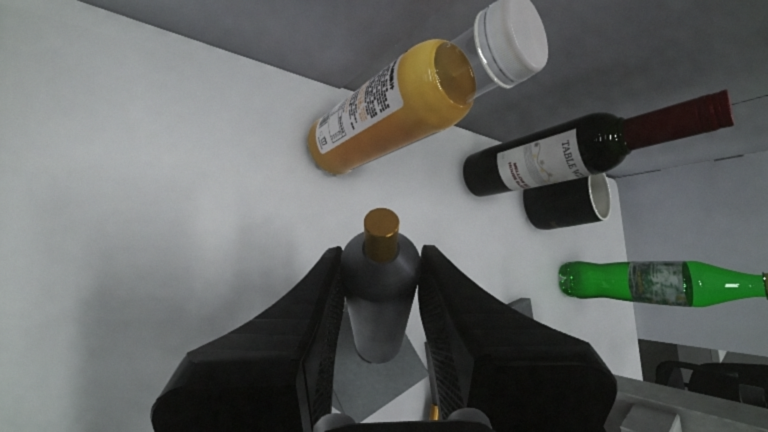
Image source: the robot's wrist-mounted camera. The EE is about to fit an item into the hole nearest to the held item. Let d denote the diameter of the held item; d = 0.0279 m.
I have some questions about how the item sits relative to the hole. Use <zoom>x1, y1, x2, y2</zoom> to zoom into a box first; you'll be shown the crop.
<zoom>300, 230, 450, 380</zoom>
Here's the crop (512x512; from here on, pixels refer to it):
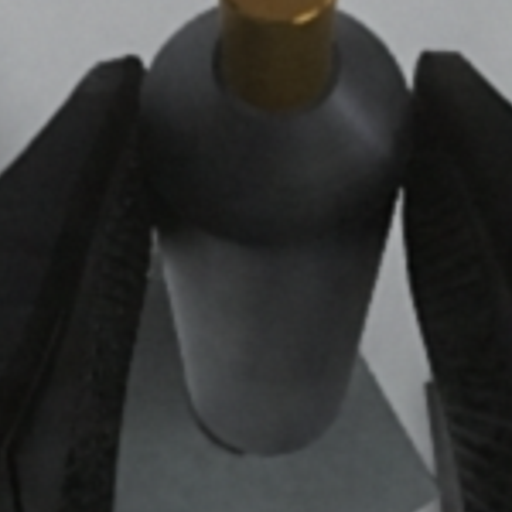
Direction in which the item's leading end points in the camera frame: [-0.02, 0.58, 0.82]
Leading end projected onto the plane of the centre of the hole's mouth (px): (261, 388)

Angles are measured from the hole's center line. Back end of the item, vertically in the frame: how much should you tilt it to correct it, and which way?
9°, down

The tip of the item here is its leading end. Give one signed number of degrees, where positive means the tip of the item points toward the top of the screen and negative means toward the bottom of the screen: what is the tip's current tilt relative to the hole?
-9

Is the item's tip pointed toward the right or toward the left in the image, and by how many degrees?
Toward the right, 2°

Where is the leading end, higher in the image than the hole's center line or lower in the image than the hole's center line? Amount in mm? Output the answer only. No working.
2 mm lower

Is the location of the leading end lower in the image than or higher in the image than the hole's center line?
Lower
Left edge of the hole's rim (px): (183, 377)
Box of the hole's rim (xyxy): [183, 304, 324, 455]
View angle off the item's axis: 14 degrees
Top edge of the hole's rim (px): (255, 304)
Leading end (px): (268, 370)
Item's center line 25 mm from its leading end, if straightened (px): (275, 354)
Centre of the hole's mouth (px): (254, 377)
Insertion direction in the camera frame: [-0.06, 0.45, 0.89]
